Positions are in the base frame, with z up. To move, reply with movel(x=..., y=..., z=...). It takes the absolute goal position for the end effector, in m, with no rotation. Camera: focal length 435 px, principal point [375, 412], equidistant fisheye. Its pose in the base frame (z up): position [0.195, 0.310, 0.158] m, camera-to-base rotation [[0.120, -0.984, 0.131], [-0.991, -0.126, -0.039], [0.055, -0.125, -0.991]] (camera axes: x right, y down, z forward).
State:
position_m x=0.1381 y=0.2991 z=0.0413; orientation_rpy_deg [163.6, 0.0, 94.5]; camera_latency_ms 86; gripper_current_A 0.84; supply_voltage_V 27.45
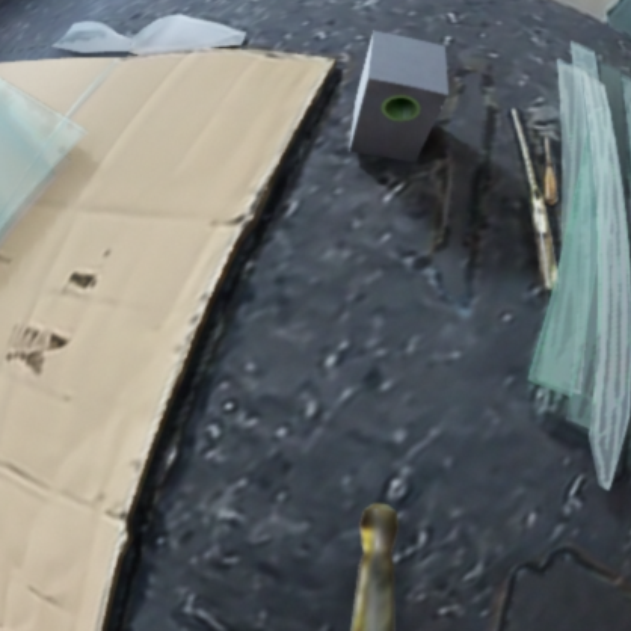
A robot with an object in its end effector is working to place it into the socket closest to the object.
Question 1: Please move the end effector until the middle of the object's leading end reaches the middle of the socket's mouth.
movel(x=0.2833, y=0.3082, z=0.0406)
